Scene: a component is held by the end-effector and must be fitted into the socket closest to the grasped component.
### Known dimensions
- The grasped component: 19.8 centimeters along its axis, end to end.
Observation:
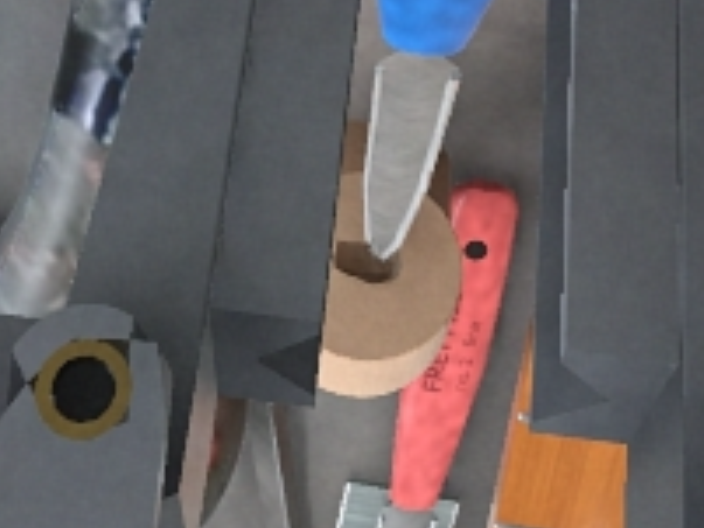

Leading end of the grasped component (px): (381, 256)
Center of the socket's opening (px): (367, 263)
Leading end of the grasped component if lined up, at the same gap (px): (369, 254)
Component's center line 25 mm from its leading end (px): (388, 219)
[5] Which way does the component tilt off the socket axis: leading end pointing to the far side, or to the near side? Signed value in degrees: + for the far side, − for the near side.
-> 5
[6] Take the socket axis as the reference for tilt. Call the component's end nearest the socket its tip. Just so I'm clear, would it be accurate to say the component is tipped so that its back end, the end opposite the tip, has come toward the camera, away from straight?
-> Yes
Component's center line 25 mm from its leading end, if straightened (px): (391, 206)
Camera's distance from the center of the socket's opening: 32.7 cm
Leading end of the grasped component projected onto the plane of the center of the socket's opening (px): (379, 265)
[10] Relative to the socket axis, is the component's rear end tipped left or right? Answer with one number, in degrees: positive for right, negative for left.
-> 0
